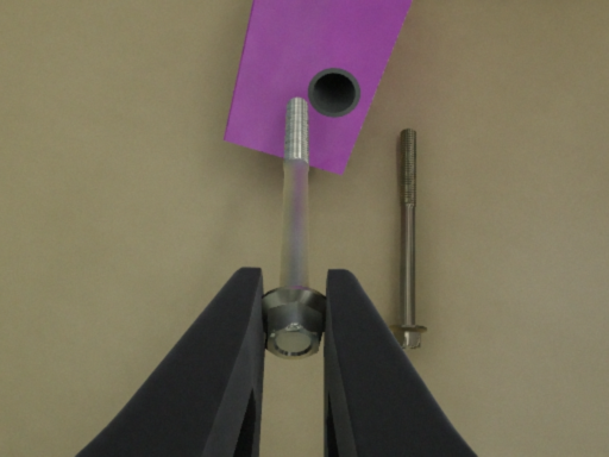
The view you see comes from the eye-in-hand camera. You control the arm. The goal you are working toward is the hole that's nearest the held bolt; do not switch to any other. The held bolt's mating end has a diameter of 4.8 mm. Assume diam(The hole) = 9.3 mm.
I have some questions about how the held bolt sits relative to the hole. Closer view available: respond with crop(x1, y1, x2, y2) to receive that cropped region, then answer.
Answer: crop(190, 20, 390, 220)
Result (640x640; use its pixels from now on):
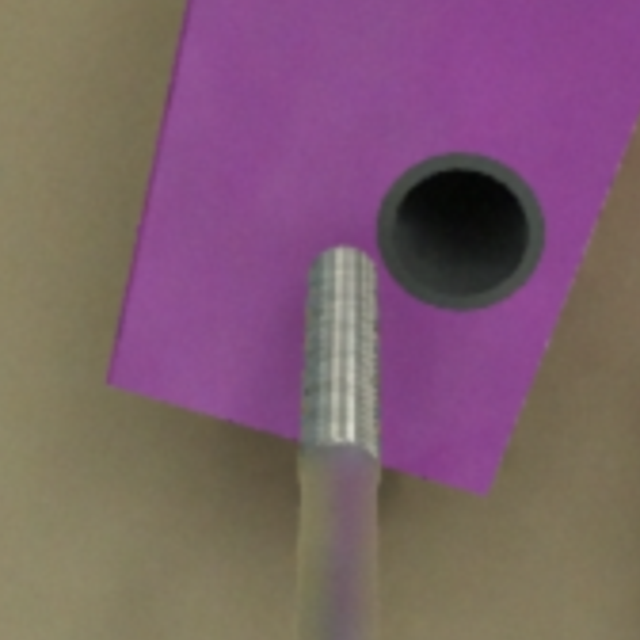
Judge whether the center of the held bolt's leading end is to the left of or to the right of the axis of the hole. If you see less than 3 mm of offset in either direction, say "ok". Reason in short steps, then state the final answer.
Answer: Leading end at (343, 274), hole at (460, 234)
Gap along the axis ≈ 2.7 mm
Pushed straight in, it lands at (347, 256)
Its miss has a component of 107.8 px to the left
Scale that way ≈ 14.56 px/mm
Offset = 107.8 / 14.56 = 7.4 mm
Answer: left
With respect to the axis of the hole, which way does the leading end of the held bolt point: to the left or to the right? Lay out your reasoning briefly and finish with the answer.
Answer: Leading end at (343, 274)
30 mm back along its center line: (338, 534)
If it were straight, that would be at (286, 524)
The difference has a component of 53.2 px to the right
At about 18.36 px/mm, that's 53.2 / 18.36 = 2.9 mm
Its back end leans asin(2.9 / 30) = 6° that way, so its leading end points to the left
Answer: left
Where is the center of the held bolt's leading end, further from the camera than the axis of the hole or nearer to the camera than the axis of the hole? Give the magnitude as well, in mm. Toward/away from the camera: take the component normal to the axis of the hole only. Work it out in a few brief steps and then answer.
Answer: Leading end at (343, 274), hole at (460, 234)
Gap along the axis ≈ 2.7 mm
Pushed straight in, it lands at (347, 256)
Its miss has a component of 41.7 px further from the camera
Scale that way ≈ 13.51 px/mm
Offset = 41.7 / 13.51 = 3.1 mm
Answer: further, 3.1 mm
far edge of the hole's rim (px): (448, 295)
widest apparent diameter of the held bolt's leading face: 71 px
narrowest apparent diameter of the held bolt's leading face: 64 px
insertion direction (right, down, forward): [0.09, -0.63, 0.77]
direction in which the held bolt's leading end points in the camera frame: [0.00, -0.65, 0.76]
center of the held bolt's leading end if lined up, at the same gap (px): (458, 252)
